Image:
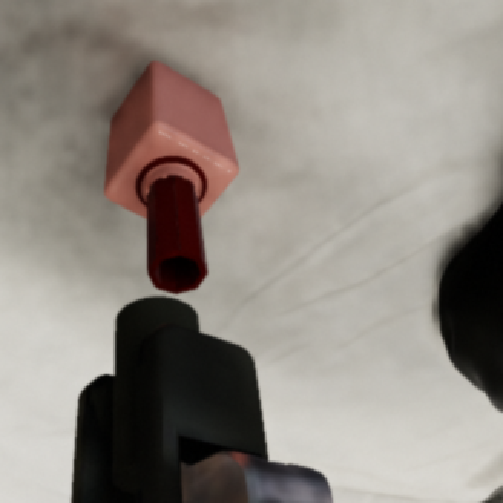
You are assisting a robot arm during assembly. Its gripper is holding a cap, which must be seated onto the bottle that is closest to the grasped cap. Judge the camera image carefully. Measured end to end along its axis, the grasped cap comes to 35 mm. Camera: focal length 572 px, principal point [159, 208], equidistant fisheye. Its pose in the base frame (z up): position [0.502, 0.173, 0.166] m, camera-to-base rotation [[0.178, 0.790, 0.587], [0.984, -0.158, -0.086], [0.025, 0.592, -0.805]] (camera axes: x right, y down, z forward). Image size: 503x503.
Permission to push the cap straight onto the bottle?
No. Swing the cap's back end 5° nearer to the camera, pivoting on its leading end. Shift the cap 4.8 mm to the right and 4.0 mm nearer to the camera. Then guide it straight on.

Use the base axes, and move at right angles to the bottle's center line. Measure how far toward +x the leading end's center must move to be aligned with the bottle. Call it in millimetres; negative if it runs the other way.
-3.3

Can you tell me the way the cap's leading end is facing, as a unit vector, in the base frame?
[-0.09, 0.01, -1.00]

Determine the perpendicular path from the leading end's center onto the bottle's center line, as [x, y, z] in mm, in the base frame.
[-3.3, 5.3, 0.0]
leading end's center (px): [156, 321]
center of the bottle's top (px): [177, 273]
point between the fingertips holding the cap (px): [161, 373]
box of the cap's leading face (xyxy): [115, 295, 198, 345]
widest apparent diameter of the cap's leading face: 83 px
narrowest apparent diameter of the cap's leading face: 50 px
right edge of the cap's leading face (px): [198, 319]
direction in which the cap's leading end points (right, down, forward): [-0.03, -0.66, 0.75]
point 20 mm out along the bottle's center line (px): [182, 345]
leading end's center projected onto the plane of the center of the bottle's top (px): [156, 287]
